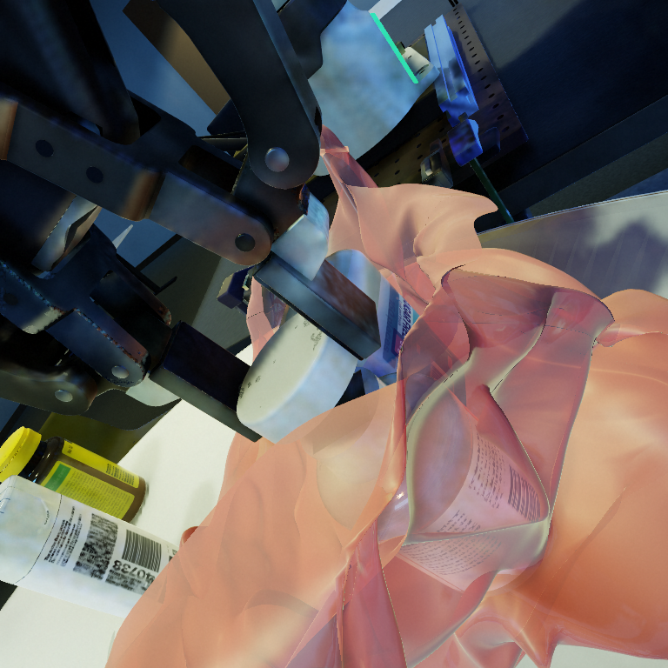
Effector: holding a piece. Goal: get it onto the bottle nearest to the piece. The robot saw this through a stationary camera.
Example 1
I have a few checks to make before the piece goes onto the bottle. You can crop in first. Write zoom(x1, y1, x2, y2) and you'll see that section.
zoom(220, 290, 450, 520)
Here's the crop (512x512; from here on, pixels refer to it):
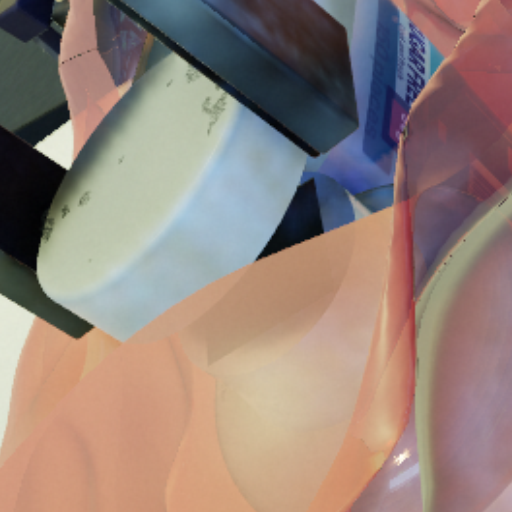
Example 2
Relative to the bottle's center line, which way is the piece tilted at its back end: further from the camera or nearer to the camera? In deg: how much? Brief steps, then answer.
If it were straight, the piece would be seen about 57° from end-on
It's seen about 64° from end-on
Its back end leans 64 - 57 = 7° further from the camera, so its leading end points nearer to the camera
Final answer: Further, 7 deg
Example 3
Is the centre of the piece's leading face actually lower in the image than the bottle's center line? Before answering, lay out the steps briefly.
Leading end at (200, 205), bottle at (262, 268)
Gap along the axis ≈ 13.7 mm
Pushed straight on, it lands at (267, 257)
Its miss has a component of 11.7 px toward the top of the picture
Scale that way ≈ 7.43 px/mm
Offset = 11.7 / 7.43 = 1.6 mm
Final answer: No
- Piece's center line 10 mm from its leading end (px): (141, 163)
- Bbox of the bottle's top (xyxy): [176, 170, 356, 375]
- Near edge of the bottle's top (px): (323, 316)
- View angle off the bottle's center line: 53 deg
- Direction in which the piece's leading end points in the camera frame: [0.71, 0.57, 0.41]
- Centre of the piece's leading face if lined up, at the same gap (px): (194, 216)
